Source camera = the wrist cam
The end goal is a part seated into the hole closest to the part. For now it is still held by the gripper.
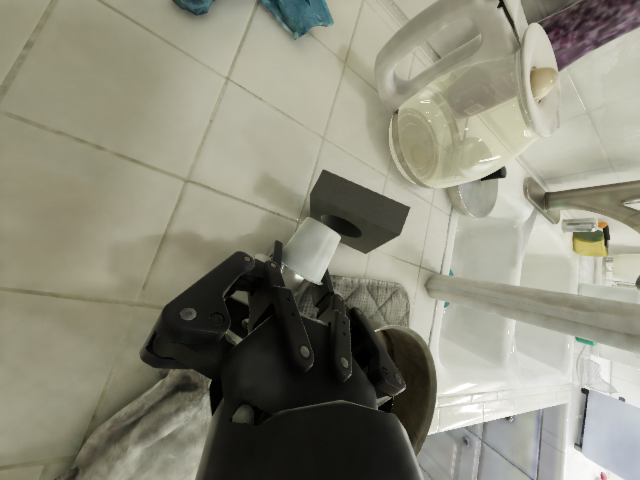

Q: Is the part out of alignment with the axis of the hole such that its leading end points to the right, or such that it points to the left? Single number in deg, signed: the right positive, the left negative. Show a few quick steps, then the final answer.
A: Leading end at (324, 227)
30 mm back along its center line: (307, 255)
If it were straight, that would be at (309, 256)
The difference has a component of 3.3 px to the left
At about 1.13 px/mm, that's 3.3 / 1.13 = 2.9 mm
Its tail end leans asin(2.9 / 30) = 6° that way, so its leading end points to the right
=> +6

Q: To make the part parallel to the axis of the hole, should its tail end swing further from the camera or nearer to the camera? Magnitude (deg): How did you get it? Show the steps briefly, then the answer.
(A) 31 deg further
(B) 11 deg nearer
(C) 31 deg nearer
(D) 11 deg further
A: If it were straight, the part would be seen about 73° from end-on
It's seen about 84° from end-on
Its tail end leans 84 - 73 = 11° further from the camera, so its leading end points nearer to the camera
=> B

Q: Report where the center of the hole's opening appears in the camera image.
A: (340, 226)

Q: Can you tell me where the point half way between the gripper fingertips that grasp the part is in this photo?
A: (297, 260)

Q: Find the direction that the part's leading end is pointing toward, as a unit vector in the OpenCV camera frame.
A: [0.51, -0.86, 0.04]

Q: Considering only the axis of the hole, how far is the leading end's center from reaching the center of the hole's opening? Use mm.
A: 7.2 mm

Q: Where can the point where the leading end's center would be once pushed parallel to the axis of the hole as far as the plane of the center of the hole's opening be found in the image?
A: (327, 220)

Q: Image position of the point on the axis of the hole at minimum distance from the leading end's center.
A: (337, 233)
